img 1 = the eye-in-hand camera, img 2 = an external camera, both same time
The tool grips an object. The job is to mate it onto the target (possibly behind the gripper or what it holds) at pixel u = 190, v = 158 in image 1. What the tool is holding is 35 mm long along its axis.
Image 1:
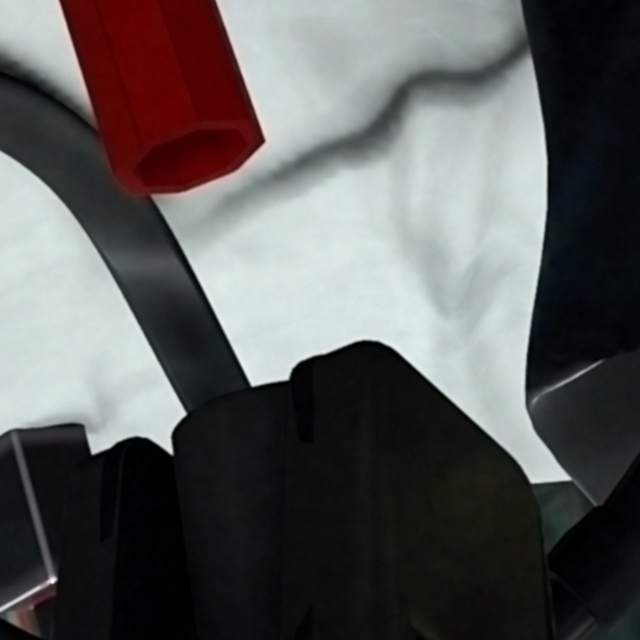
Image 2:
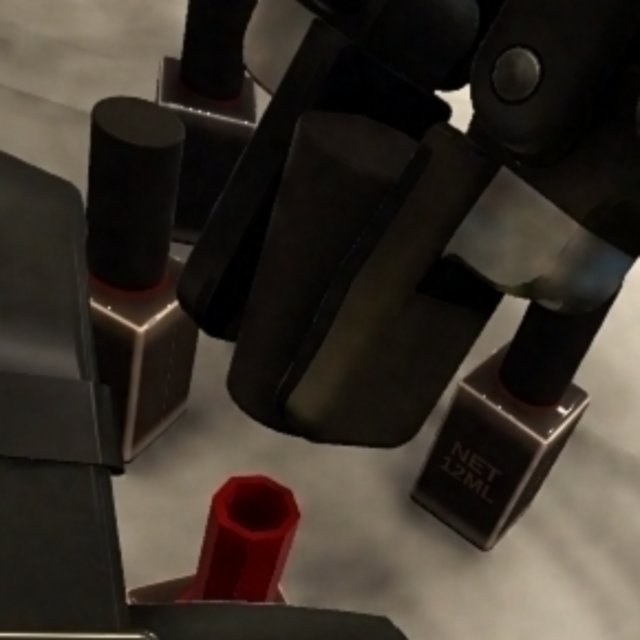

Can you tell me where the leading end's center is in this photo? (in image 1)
[282, 419]
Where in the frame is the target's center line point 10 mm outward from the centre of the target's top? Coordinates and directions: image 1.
[227, 270]
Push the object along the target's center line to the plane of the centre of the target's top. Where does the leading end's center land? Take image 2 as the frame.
[261, 508]
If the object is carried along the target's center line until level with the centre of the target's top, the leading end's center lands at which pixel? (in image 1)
[193, 154]
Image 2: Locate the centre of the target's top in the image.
[256, 506]
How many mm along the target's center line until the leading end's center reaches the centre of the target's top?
22.7 mm
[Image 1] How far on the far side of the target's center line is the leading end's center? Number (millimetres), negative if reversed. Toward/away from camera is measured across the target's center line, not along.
-0.6
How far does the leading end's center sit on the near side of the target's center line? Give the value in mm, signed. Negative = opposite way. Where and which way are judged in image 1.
0.6
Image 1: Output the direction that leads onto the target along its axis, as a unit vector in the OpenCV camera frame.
[-0.29, -0.87, 0.39]
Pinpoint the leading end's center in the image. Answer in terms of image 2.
[291, 398]
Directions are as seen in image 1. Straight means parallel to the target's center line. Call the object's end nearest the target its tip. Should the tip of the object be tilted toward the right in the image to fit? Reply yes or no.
no
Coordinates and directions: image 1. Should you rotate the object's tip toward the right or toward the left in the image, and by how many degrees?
Toward the left, 8°
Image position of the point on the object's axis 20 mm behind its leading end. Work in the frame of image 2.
[335, 263]
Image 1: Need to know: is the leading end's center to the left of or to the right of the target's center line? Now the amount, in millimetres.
0.4 mm right
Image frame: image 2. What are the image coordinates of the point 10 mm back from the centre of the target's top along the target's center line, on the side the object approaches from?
[269, 461]
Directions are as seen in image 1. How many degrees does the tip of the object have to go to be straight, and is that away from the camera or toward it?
5°, toward the camera
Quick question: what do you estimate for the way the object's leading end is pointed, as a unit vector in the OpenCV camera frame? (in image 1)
[-0.13, -0.87, 0.47]
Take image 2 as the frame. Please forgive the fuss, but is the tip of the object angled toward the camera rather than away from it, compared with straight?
Yes
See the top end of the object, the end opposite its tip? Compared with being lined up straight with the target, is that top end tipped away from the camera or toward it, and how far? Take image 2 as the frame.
Away from the camera, 10 degrees.
